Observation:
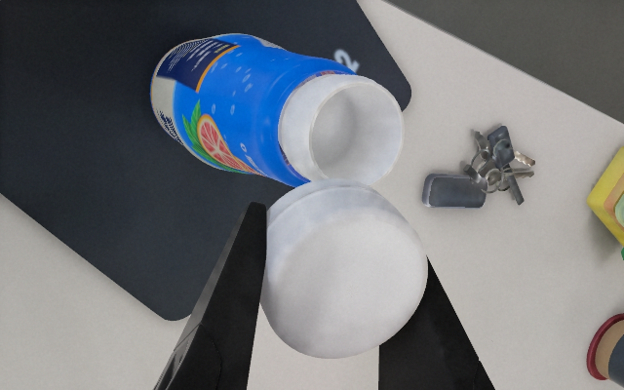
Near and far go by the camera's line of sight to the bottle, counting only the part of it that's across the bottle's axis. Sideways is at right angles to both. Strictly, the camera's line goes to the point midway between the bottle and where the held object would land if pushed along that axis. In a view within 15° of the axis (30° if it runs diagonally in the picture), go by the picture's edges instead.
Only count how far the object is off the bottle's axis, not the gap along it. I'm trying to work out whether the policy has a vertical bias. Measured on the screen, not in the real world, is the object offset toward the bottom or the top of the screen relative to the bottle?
Bottom
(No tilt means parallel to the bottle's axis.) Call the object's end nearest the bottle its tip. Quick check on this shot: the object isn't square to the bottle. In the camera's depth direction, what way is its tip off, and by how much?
Away from the camera, 4.4°
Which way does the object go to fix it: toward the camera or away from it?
Away from the camera, 1.7 mm.
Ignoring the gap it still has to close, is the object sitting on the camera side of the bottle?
Yes
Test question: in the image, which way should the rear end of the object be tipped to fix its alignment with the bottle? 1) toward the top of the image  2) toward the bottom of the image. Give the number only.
1
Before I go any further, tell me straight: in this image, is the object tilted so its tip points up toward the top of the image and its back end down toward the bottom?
Yes
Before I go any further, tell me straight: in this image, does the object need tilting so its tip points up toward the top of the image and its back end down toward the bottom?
No
